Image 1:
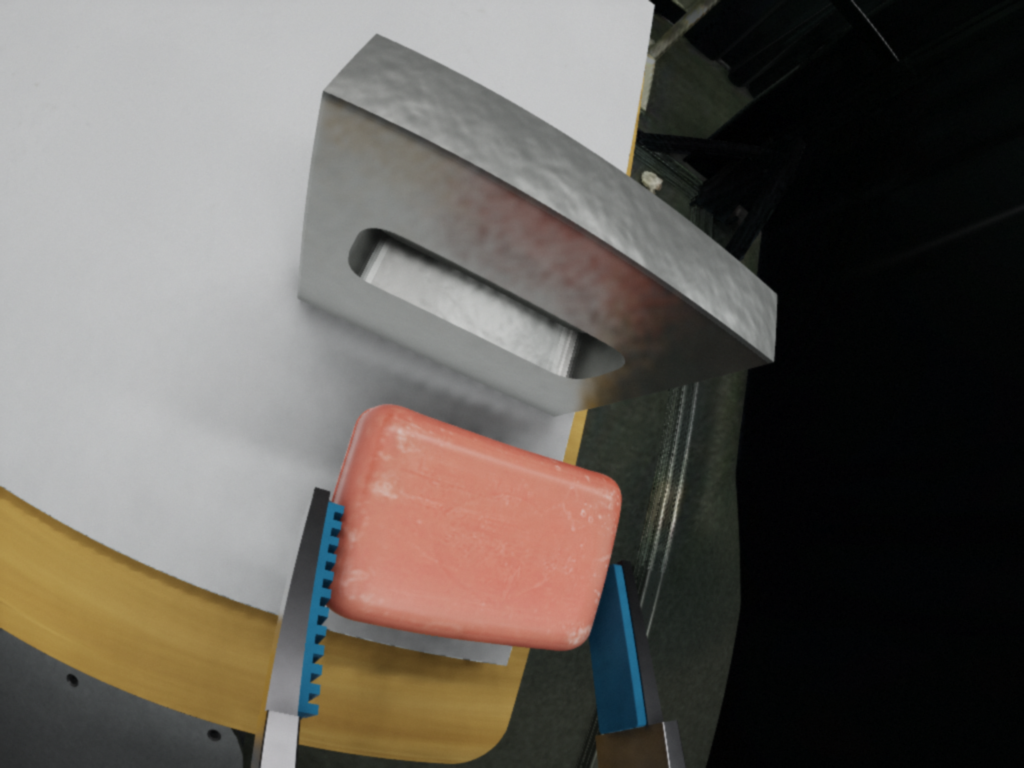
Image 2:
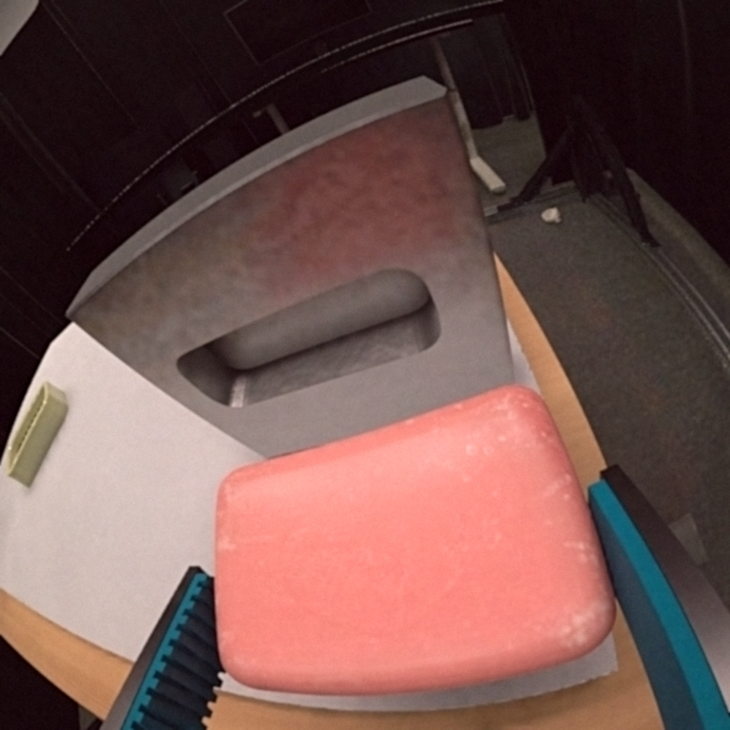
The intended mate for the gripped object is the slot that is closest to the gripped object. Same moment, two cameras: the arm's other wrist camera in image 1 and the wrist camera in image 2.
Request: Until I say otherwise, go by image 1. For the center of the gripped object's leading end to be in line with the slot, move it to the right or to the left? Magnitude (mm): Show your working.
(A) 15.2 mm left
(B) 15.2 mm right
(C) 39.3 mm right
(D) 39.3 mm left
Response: Leading end at (499, 443), slot at (486, 313)
Gap along the axis ≈ 30.7 mm
Pushed straight in, it lands at (530, 347)
Its miss has a component of 52.9 px to the right
Scale that way ≈ 3.49 px/mm
Offset = 52.9 / 3.49 = 15.2 mm
Answer: A
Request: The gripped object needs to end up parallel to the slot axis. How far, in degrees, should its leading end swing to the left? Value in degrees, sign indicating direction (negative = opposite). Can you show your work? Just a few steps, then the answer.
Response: Leading end at (499, 443)
50 mm back along its center line: (455, 617)
If it were straight, that would be at (444, 615)
The difference has a component of 11.8 px to the right
At about 3.73 px/mm, that's 11.8 / 3.73 = 3.2 mm
Its tail end leans asin(3.2 / 50) = 4° that way, so its leading end points to the left
Answer: -4
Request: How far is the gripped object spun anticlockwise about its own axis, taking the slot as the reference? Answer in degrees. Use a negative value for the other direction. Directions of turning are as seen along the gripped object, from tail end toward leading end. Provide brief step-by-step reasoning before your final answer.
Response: Across its leading end, its midline runs from (377, 401) to (600, 476)
Matched to the slot, that would run from (376, 402) to (602, 476)
So it's rolled about 2° clockwise
Answer: -2
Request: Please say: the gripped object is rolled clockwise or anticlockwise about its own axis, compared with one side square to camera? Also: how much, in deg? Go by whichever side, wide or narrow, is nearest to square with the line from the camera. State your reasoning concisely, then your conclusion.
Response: Across its leading end, its midline runs from (377, 401) to (600, 476)
Square to the camera, that would run from (377, 411) to (622, 473)
So it's rolled about 24° clockwise
Answer: 24 deg clockwise
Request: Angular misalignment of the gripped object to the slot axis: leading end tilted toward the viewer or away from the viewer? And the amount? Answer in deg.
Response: 2 deg toward
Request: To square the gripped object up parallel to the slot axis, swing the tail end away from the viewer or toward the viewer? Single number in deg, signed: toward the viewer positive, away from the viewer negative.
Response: 2
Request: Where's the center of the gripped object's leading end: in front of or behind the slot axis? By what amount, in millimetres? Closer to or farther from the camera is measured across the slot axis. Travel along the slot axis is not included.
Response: 11.9 mm behind
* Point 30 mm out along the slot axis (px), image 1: (449, 413)
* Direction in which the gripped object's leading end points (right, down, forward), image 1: [0.24, -0.93, 0.29]
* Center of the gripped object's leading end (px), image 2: (371, 446)
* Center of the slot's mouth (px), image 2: (297, 352)
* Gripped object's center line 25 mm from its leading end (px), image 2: (387, 551)
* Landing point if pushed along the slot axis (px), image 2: (364, 346)
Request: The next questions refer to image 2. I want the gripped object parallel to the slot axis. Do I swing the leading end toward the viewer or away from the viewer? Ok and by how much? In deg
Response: 1 deg toward
